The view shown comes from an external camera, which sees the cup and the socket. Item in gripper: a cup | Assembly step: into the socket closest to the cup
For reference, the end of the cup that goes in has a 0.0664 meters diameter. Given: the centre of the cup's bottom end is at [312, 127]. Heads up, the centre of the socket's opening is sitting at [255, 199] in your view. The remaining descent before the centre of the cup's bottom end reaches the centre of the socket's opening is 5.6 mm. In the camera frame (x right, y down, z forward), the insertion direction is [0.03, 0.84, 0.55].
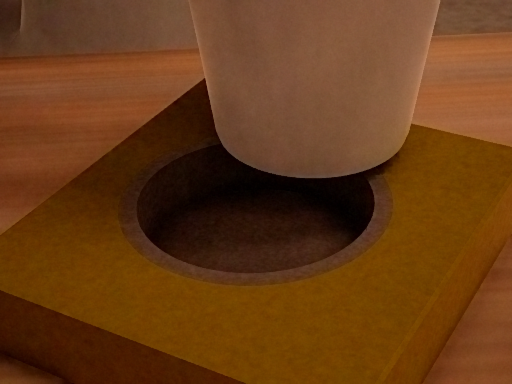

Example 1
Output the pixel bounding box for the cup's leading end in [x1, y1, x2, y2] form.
[216, 83, 407, 179]
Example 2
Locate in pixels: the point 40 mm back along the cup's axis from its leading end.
[313, 10]
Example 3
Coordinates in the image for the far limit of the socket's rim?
[256, 139]
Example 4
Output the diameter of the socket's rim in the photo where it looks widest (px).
237 px
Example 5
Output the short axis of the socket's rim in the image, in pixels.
133 px
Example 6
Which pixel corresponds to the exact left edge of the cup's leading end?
[216, 128]
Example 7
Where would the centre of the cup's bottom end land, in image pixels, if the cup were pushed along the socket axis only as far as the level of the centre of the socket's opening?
[312, 142]
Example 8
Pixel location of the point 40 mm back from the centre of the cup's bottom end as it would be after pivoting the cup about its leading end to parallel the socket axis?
[311, 10]
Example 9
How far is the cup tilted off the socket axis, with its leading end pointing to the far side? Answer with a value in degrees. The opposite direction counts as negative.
0
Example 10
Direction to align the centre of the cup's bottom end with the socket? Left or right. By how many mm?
Left, 17.8 mm
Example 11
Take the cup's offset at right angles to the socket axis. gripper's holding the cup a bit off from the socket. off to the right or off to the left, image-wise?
to the right
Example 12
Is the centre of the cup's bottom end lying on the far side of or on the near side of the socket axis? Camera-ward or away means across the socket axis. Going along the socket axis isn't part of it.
Far side
